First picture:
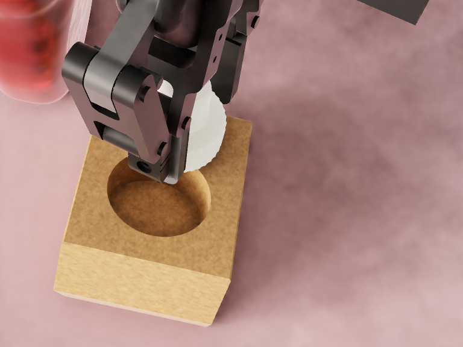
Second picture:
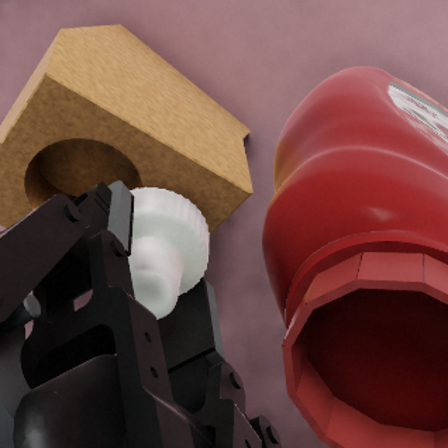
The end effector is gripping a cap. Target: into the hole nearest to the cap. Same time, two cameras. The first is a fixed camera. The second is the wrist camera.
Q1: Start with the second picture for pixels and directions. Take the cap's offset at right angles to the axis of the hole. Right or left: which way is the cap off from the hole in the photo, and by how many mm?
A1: Right, 26 mm
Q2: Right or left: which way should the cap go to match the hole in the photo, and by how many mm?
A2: Left, 26 mm
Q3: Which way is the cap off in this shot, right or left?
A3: It's off to the right.
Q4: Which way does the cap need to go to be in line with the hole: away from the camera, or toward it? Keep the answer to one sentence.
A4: It needs to go toward the camera.
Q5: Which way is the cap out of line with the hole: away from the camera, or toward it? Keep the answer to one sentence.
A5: It is out of line away from the camera.
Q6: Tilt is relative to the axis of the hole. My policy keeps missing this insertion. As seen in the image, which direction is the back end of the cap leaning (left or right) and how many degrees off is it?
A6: Left, 3 degrees
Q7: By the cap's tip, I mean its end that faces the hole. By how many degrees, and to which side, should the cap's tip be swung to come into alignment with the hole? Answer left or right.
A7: 3 degrees, left
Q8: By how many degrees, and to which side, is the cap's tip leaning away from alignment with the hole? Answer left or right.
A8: 3 degrees, right
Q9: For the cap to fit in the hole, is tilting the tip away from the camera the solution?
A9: No
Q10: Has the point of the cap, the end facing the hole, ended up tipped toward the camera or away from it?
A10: Away from it
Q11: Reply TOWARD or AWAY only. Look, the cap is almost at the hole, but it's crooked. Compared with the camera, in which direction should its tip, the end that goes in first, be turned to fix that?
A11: TOWARD
